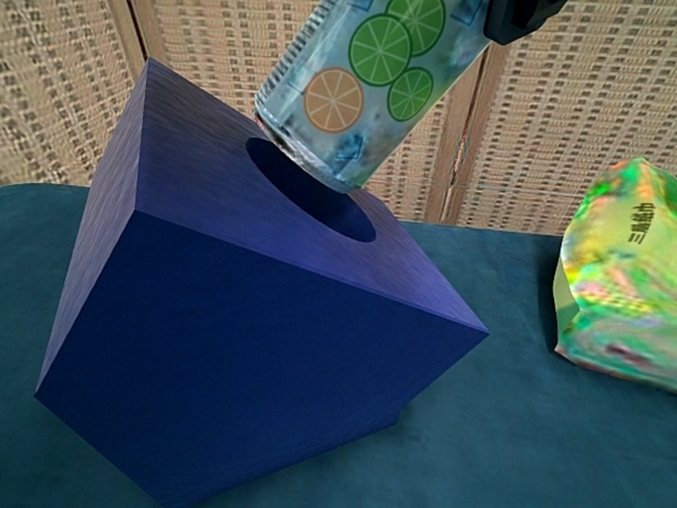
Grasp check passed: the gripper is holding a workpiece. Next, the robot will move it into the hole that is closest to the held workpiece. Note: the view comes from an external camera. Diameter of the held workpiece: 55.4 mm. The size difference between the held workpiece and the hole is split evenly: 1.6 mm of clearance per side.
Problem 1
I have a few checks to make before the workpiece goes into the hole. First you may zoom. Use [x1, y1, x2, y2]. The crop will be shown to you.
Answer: [170, 0, 590, 420]
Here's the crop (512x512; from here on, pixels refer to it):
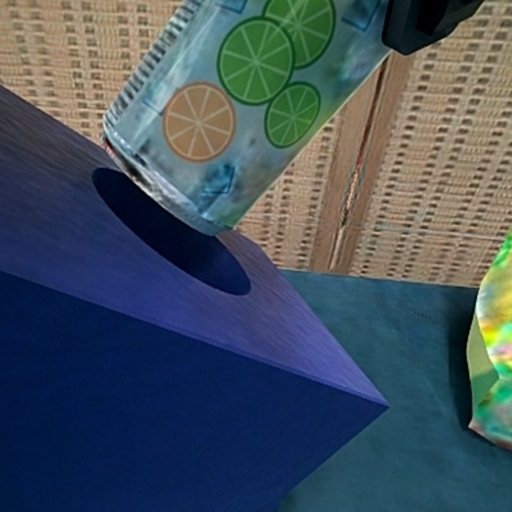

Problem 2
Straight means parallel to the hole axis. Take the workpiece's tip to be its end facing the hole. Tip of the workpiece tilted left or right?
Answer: Left

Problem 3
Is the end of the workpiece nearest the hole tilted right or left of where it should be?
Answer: left

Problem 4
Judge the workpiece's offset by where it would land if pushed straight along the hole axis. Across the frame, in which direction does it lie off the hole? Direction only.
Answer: left

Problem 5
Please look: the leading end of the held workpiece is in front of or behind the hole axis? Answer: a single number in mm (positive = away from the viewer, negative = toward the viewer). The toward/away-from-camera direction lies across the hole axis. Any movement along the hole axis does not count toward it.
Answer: 21

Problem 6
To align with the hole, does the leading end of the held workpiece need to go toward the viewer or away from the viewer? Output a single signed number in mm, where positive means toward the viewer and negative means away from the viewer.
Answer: 21

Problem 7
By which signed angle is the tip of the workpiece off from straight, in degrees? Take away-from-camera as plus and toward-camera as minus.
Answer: -2°
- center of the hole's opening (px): [177, 229]
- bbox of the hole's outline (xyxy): [92, 168, 251, 295]
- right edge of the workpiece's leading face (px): [216, 235]
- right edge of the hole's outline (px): [250, 285]
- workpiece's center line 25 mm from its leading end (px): [209, 127]
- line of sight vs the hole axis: 76°
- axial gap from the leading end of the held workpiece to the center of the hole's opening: 3 mm
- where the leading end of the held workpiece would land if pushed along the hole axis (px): [156, 194]
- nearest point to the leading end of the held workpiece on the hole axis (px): [183, 222]
